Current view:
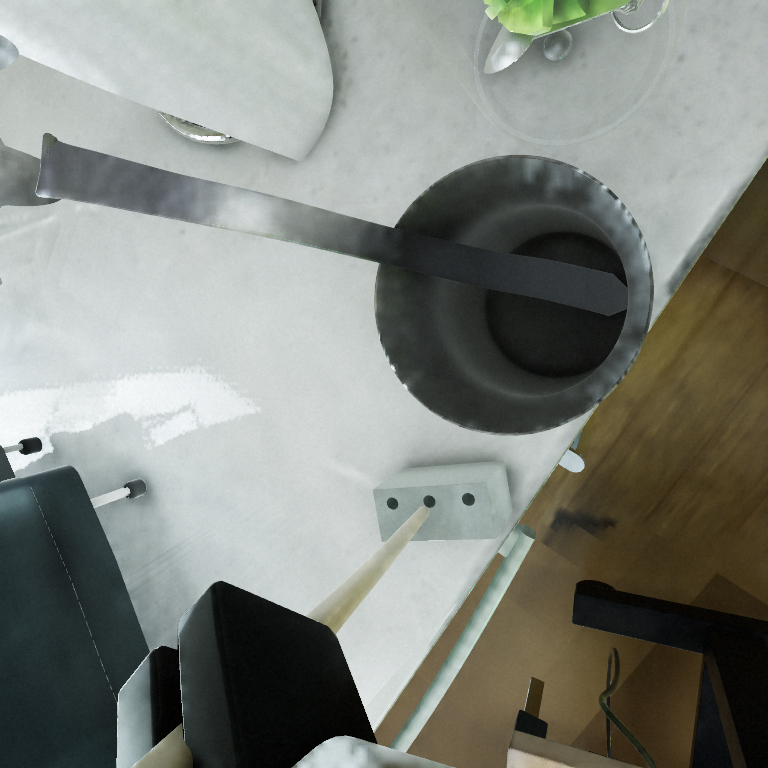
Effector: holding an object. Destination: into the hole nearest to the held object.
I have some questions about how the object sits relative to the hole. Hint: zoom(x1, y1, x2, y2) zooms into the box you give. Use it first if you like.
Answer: zoom(390, 460, 490, 560)
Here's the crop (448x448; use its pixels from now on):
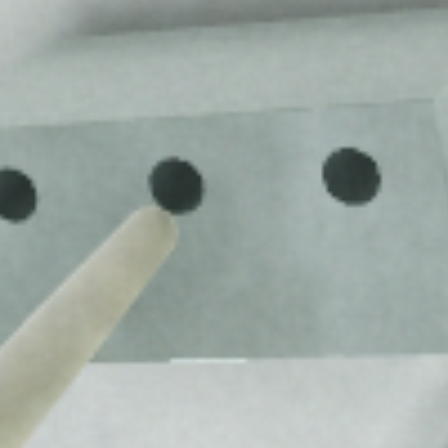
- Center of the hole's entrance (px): (176, 186)
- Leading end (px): (152, 231)
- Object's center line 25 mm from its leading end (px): (127, 259)
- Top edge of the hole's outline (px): (176, 157)
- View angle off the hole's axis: 25.8 deg
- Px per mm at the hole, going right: 8.1
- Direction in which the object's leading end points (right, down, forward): [0.17, 0.11, 0.98]
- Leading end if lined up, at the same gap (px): (119, 241)
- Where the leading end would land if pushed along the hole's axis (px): (207, 176)
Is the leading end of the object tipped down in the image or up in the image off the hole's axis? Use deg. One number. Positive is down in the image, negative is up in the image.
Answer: 13.4
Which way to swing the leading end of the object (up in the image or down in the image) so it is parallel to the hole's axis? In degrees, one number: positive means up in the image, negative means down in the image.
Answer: 13.4
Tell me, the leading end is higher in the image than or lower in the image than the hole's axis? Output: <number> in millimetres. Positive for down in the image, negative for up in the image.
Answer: -1.7
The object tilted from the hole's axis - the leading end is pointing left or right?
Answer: Left
